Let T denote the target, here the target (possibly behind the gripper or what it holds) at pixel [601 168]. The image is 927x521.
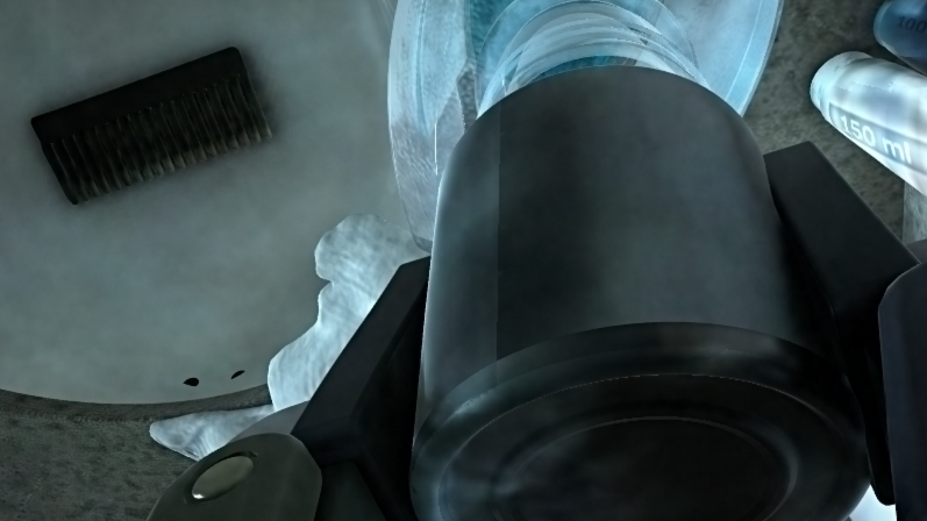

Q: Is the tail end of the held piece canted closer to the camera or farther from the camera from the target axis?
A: Farther
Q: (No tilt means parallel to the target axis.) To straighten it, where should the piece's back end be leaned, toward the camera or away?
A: It should be leaned toward the camera.
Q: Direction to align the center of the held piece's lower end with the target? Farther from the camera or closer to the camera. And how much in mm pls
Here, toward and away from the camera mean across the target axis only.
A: Closer, 3 mm
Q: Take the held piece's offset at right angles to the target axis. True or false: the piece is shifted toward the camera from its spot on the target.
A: False
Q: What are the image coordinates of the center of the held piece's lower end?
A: (603, 211)
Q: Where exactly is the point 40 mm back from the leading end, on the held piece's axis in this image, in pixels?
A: (639, 484)
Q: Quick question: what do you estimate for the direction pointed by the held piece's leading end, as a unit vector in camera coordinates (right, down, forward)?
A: [-0.05, -0.65, 0.76]
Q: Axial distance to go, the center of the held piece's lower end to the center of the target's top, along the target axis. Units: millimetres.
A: 7 mm
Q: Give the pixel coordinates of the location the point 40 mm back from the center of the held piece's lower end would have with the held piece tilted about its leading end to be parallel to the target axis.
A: (636, 409)
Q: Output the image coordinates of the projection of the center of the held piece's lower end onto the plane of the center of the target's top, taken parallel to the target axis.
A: (599, 190)
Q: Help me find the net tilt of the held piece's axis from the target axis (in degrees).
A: 14°
